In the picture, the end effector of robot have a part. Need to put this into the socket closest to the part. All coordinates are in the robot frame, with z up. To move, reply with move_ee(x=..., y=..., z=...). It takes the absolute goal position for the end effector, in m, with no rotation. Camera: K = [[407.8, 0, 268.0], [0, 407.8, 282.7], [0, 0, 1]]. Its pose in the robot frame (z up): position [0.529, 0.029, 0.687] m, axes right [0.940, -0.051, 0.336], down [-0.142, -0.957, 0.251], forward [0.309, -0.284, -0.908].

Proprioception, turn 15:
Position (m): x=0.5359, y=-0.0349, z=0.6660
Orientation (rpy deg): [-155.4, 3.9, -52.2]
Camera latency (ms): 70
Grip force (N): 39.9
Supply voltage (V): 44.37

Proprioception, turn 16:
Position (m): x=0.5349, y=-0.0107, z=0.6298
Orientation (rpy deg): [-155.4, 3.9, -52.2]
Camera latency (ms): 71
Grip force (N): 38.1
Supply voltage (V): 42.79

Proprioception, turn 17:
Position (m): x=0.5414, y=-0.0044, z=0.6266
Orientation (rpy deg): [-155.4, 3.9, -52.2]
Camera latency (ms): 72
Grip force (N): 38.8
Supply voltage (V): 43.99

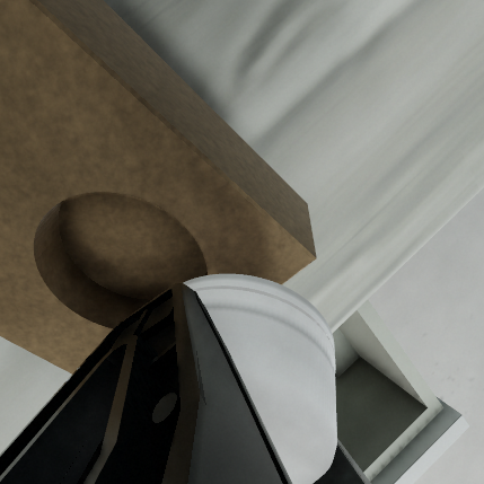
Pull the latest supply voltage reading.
43.99 V
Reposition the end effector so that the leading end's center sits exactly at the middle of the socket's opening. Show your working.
Now at x=0.5414, y=-0.0044, z=0.6266
Move by x=-0.0181, y=0.0099, z=-0.0258
x: 0.5414 - 0.0181 = 0.5233
y: -0.0044 + 0.0099 = 0.0055
z: 0.6266 - 0.0258 = 0.6008
Answer: move_ee(x=0.5233, y=0.0055, z=0.6008)
